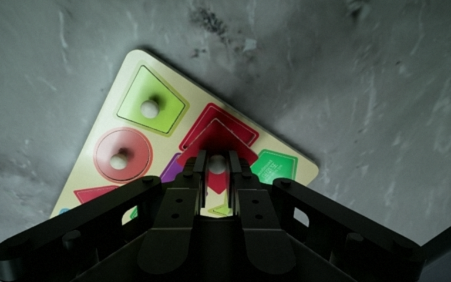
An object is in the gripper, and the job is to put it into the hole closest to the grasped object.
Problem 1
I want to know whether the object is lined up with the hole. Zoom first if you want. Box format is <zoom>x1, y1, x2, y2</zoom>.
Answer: <zoom>150, 80, 270, 200</zoom>
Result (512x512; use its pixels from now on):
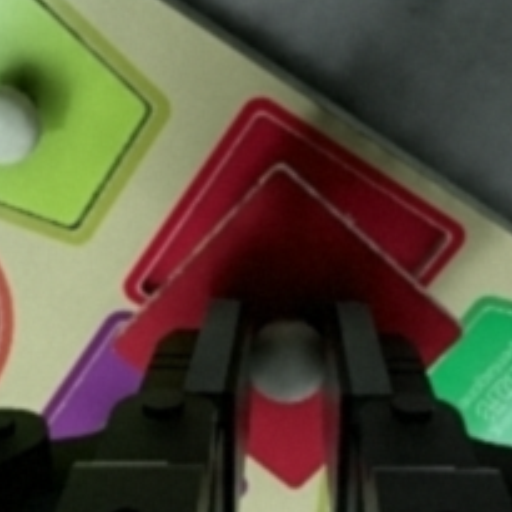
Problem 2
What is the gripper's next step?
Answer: Tilt the object's tail end 6° away from the viewer, pivoting on its leading end. Turn it 8° anticlockwise, as seen from its tail end. Move the object 1 mm to the right. Then guide it straight in.
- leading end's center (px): [288, 331]
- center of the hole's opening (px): [292, 262]
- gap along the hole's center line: 24 mm
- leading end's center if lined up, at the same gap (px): [291, 330]
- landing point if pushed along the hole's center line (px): [289, 264]
